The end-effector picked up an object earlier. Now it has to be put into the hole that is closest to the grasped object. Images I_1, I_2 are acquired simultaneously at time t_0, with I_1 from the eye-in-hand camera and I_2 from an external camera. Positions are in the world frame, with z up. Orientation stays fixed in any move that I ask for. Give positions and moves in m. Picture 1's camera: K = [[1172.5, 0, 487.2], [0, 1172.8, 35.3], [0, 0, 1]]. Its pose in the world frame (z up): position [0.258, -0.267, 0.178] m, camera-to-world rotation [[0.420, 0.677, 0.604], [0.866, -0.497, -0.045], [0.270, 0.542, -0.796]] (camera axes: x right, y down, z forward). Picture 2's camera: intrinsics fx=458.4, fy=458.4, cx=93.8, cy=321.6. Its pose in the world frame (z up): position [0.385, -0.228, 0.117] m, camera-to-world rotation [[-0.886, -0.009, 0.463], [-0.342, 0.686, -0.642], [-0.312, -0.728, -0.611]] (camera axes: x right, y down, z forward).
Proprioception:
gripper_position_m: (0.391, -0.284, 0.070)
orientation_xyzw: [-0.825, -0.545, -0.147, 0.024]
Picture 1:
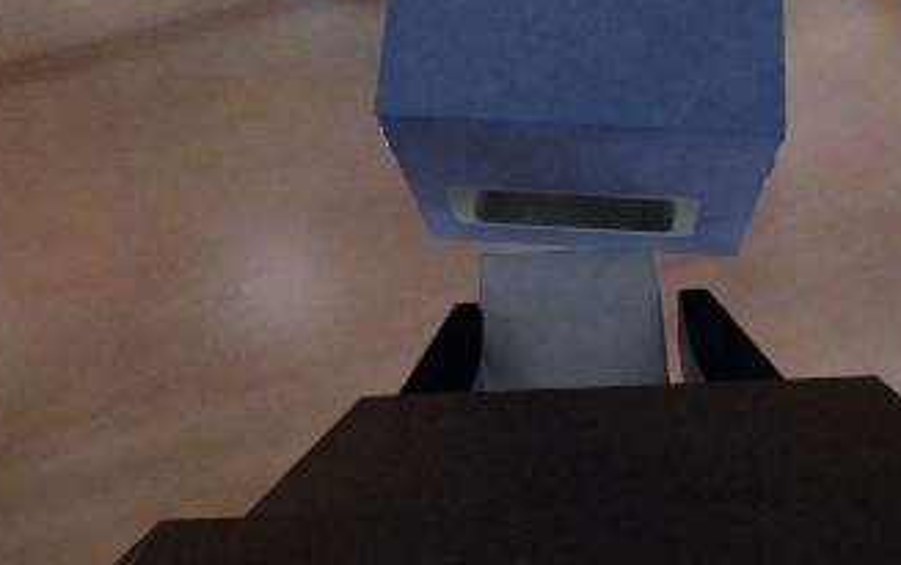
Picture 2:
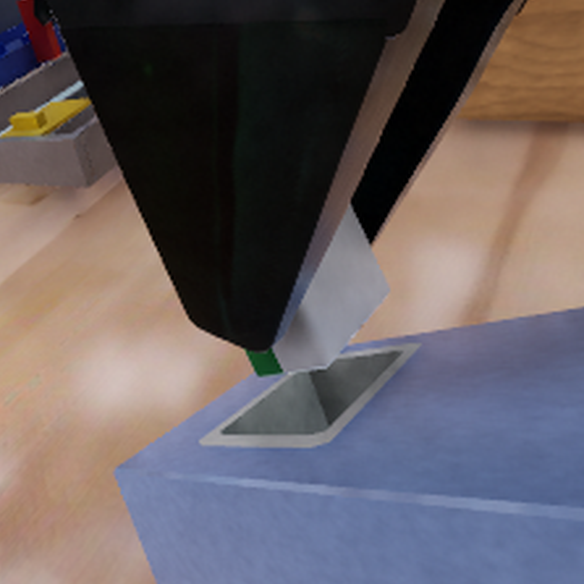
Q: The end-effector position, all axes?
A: (0.391, -0.284, 0.070)

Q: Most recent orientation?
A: [-0.825, -0.545, -0.147, 0.024]
